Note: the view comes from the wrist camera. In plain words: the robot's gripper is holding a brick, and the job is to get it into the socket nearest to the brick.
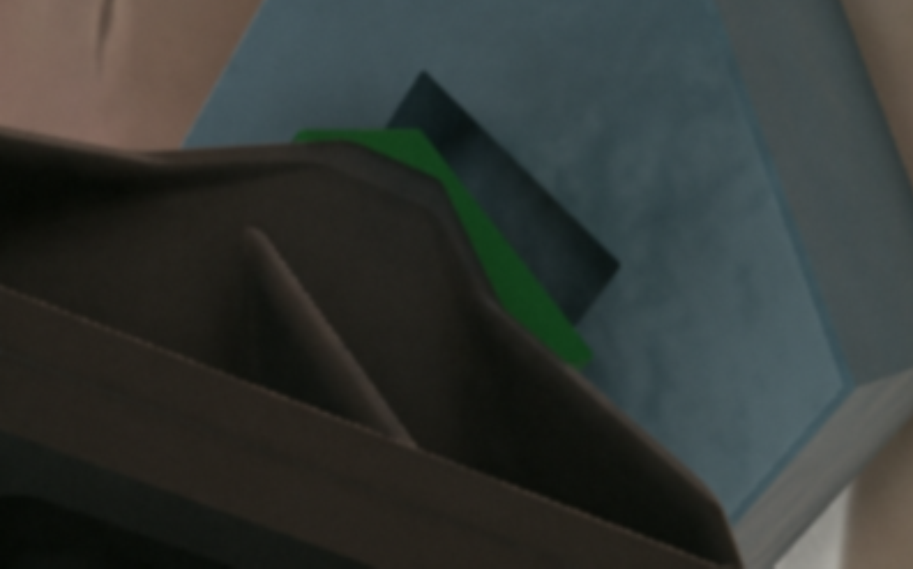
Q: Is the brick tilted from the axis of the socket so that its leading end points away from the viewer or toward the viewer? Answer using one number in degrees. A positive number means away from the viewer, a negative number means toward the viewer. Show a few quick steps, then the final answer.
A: If it were straight, the brick would be seen about 38° from end-on
It's seen about 39° from end-on
Its rear end leans 39 - 38 = 1° away from the viewer, so its leading end points toward the viewer
So: -1
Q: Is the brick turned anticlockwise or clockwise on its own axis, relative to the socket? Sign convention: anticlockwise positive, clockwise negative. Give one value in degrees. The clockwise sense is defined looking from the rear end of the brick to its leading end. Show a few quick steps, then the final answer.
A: Across its leading end, its midline runs from [341, 224] to [502, 451]
Matched to the socket, that would run from [333, 235] to [511, 441]
So it's rolled about 6° clockwise
So: -6
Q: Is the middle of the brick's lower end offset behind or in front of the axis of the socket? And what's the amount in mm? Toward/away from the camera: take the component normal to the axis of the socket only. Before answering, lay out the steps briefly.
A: Leading end at [418, 333], socket at [441, 272]
Gap along the axis ≈ 6.9 mm
Pushed straight in, it lands at [455, 326]
Its miss has a component of 4.9 px toward the viewer
Scale that way ≈ 7.15 px/mm
Offset = 4.9 / 7.15 = 0.7 mm
So: in front, 0.7 mm
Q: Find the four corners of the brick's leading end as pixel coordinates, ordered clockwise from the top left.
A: [419, 126], [596, 355], [417, 539], [269, 314]
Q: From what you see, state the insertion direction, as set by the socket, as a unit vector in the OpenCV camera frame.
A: [0.68, -0.01, 0.74]
